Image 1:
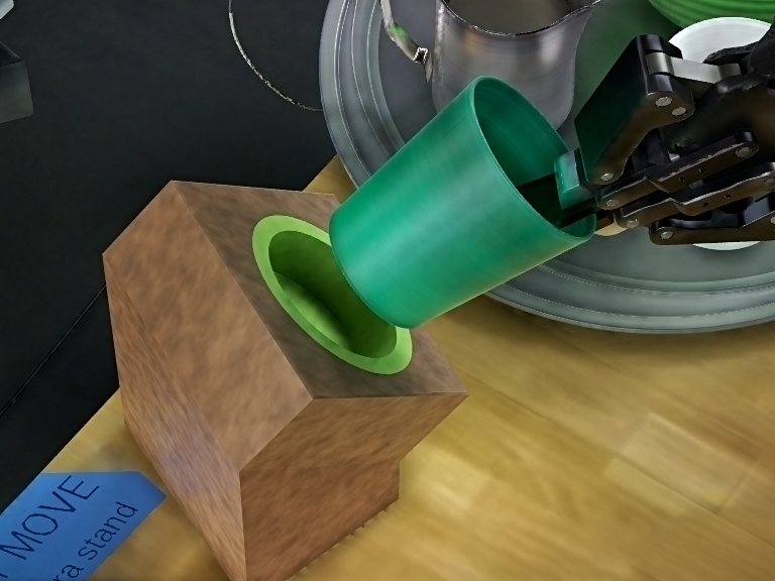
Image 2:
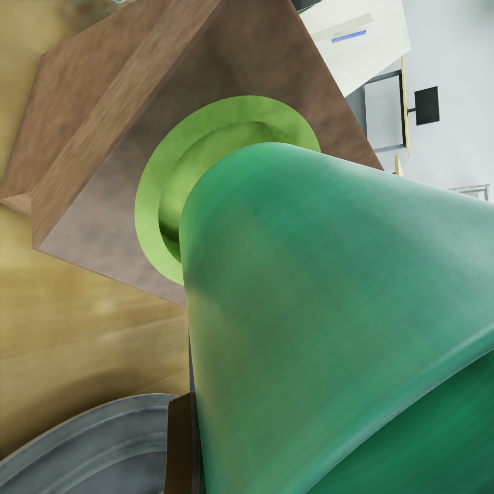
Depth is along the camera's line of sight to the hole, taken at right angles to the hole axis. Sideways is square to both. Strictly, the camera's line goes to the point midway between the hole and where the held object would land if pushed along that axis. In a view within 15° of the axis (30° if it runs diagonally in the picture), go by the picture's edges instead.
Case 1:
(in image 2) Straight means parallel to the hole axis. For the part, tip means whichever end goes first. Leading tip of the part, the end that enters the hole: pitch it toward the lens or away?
Toward the lens
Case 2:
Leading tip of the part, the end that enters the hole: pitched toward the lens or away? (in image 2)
Away
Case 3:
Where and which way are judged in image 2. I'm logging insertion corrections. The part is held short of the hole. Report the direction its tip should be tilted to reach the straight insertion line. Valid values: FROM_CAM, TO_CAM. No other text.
TO_CAM
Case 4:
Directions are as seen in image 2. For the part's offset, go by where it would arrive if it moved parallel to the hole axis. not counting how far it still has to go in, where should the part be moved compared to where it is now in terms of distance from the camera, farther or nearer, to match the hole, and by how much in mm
farther, 5.7 mm
